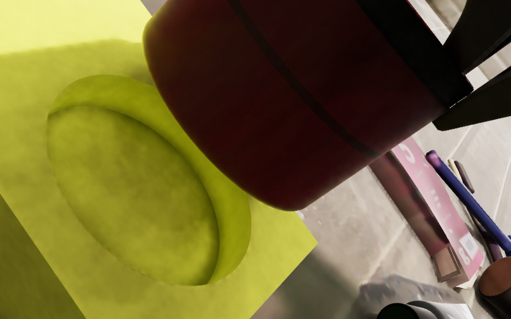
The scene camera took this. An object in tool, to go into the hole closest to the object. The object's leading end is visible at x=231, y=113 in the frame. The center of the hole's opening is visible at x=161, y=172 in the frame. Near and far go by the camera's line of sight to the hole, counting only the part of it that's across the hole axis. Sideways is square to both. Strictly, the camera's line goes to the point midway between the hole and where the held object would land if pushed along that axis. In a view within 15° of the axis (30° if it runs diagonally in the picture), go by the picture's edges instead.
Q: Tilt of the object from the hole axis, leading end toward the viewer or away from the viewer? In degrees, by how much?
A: 9° toward

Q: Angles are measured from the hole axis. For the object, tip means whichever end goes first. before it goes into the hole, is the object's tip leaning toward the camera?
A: yes

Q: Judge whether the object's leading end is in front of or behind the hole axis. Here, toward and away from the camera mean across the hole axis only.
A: behind

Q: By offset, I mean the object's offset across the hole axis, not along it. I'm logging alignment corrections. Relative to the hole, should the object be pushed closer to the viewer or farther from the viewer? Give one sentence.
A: It should be pushed closer to the viewer.
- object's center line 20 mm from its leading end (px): x=286, y=66
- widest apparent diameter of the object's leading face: 241 px
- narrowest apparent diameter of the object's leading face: 83 px
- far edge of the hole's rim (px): x=208, y=128
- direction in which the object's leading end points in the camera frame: [-0.70, 0.55, 0.46]
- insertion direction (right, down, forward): [-0.62, 0.50, 0.60]
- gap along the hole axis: 20.6 mm
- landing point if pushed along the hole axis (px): x=186, y=154
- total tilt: 9°
